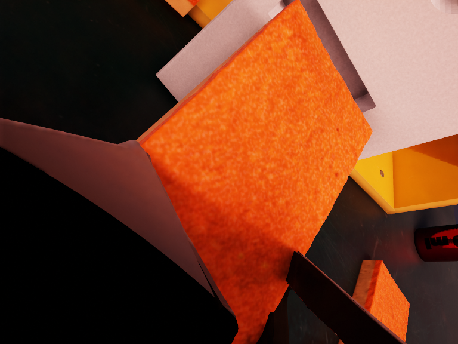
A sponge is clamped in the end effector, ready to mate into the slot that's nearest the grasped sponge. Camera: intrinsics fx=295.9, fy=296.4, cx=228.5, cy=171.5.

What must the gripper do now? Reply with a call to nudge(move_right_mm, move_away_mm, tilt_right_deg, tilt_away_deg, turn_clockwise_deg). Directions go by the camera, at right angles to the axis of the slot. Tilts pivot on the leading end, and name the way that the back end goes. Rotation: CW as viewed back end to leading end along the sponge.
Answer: nudge(-3.4, -0.1, 7, -10, -2)

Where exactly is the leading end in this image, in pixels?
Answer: (321, 78)

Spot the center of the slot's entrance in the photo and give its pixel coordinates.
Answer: (323, 60)

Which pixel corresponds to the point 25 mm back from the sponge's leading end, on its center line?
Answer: (295, 111)

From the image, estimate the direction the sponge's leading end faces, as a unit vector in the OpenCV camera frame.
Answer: [0.57, -0.69, 0.45]

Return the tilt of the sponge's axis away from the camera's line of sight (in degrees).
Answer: 39

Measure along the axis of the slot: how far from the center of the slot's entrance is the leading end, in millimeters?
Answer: 15.9 mm

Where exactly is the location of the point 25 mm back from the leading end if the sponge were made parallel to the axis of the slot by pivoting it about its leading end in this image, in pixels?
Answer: (306, 107)

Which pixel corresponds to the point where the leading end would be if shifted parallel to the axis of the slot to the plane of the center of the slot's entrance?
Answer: (329, 63)
